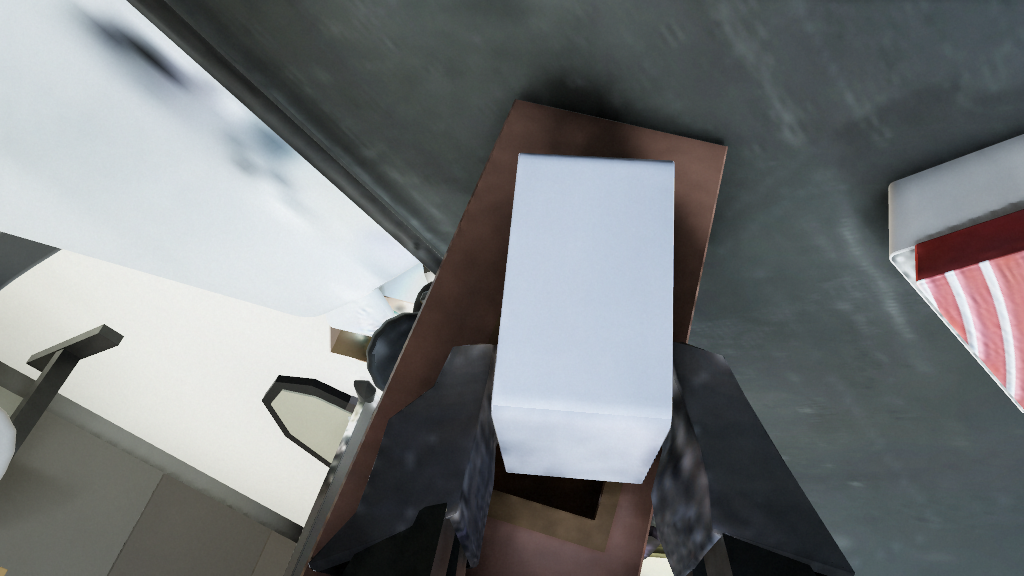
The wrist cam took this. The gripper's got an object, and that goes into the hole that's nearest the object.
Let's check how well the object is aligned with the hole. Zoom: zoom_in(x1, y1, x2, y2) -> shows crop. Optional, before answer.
zoom_in(320, 30, 840, 550)
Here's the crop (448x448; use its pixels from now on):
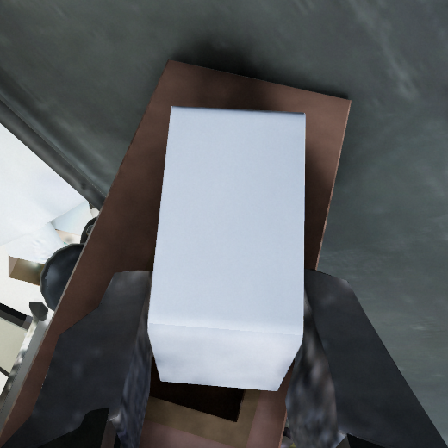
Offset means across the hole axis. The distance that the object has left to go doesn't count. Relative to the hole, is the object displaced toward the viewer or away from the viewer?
Away from the viewer
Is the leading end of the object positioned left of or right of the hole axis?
right
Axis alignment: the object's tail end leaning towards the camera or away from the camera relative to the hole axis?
towards
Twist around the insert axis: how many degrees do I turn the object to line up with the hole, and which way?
11°, clockwise
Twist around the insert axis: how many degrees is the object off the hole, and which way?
11°, counterclockwise
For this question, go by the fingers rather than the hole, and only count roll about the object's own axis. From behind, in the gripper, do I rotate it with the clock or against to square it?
against
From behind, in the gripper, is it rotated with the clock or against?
with
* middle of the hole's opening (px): (204, 312)
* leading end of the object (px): (224, 291)
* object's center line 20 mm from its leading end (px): (227, 253)
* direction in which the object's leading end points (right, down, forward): [0.05, 0.43, 0.90]
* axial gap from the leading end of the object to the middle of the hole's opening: 6.8 mm
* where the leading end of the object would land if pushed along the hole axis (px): (221, 306)
